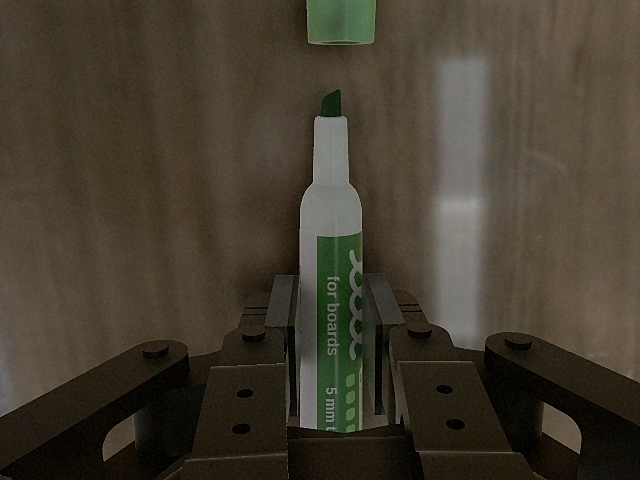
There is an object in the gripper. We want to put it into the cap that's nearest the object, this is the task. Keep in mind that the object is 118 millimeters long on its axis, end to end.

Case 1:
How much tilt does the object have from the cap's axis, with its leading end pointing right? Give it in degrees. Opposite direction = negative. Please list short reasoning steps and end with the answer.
Leading end at [334, 89]
50 mm back along its center line: [334, 283]
If it were straight, that would be at [333, 283]
The difference has a component of 0.9 px right
At about 3.76 px/mm, that's 0.9 / 3.76 = 0.2 mm
Its rear end leans asin(0.2 / 50) = 0° that way
=> 0
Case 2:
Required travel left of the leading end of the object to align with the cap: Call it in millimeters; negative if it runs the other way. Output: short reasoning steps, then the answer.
Leading end at [334, 89], cap at [340, 42]
Gap along the axis ≈ 10.7 mm
Pushed straight in, it lands at [334, 42]
Its miss has a component of 6.5 px left
Scale that way ≈ 4.19 px/mm
Offset = 6.5 / 4.19 = 1.6 mm
=> -1.6
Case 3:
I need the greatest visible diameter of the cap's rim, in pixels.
40 px
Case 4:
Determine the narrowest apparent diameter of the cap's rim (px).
3 px
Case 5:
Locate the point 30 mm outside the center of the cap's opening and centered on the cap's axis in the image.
[339, 168]
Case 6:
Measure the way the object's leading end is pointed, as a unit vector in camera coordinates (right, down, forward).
[-0.01, -0.97, -0.25]
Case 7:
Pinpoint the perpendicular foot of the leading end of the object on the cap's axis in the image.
[340, 89]
